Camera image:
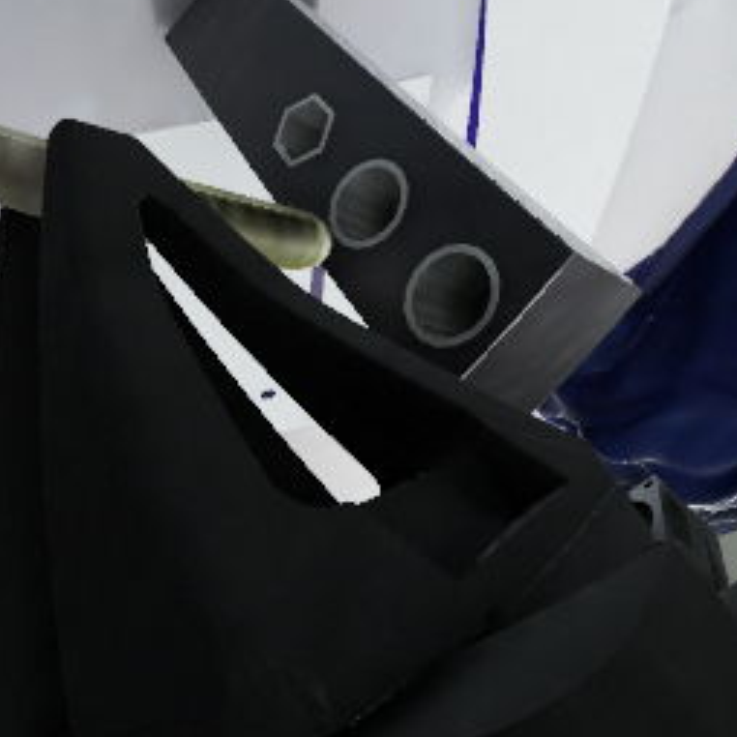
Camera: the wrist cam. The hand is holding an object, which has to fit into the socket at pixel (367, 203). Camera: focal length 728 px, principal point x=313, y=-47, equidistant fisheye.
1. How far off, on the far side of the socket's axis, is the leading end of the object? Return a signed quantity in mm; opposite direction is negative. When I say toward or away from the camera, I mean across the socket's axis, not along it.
+1.9
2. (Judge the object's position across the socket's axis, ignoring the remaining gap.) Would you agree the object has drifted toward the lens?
No
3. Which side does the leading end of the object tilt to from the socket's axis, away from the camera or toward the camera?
Away
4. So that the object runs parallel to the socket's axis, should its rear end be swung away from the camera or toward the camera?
Away
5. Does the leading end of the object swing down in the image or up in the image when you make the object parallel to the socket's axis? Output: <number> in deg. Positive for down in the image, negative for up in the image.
+7
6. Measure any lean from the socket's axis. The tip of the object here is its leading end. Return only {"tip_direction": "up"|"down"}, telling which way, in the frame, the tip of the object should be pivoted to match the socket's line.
{"tip_direction": "down"}
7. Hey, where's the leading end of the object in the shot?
x=316, y=244
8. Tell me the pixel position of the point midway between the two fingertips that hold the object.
x=71, y=158
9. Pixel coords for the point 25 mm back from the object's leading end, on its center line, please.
x=220, y=224
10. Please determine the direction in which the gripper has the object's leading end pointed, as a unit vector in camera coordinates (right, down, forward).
[0.63, 0.41, 0.66]
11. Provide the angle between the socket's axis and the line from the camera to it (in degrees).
41°
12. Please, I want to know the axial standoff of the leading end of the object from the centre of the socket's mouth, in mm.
5.9 mm
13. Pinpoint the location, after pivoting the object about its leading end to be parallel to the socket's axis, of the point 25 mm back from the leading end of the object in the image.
x=220, y=202
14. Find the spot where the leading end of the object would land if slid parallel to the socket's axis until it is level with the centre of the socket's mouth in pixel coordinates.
x=336, y=251
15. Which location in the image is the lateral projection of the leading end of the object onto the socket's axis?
x=349, y=193
